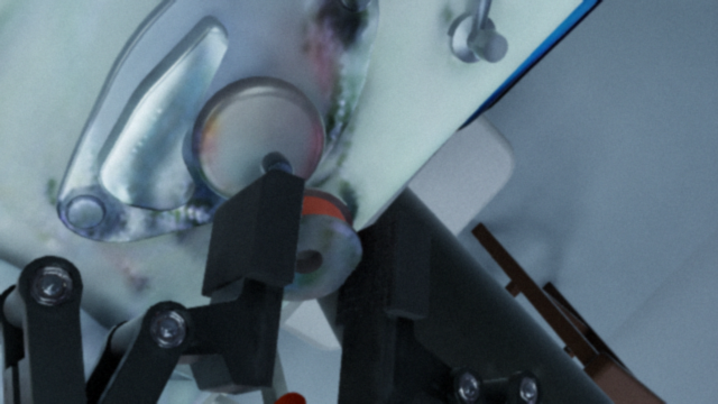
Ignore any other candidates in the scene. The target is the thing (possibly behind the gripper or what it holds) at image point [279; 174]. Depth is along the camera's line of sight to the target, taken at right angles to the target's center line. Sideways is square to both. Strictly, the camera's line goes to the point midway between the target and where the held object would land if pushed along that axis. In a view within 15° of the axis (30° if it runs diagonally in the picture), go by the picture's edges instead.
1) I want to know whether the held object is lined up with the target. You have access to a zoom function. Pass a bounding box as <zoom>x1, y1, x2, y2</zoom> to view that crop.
<zoom>200, 130, 370, 300</zoom>
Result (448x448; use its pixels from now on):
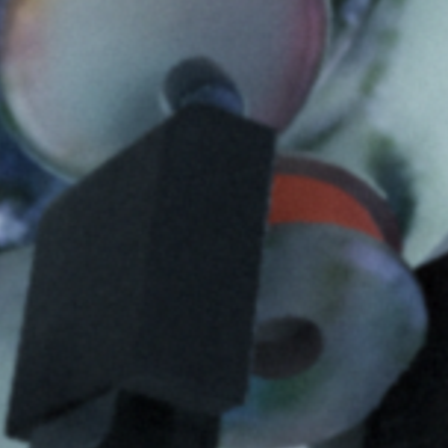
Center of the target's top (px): (210, 115)
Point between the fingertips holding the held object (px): (330, 234)
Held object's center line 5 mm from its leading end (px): (269, 310)
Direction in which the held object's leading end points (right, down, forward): [-0.22, -0.63, 0.75]
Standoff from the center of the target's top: 5.2 mm
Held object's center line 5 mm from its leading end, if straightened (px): (277, 297)
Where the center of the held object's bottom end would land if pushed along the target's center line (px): (239, 230)
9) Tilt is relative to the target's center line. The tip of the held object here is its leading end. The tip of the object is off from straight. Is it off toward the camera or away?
toward
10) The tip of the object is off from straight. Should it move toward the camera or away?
away
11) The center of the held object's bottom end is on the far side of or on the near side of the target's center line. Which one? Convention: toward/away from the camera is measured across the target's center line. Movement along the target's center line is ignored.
Far side
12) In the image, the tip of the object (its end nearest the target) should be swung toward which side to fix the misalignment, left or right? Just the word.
left
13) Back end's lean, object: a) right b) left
b
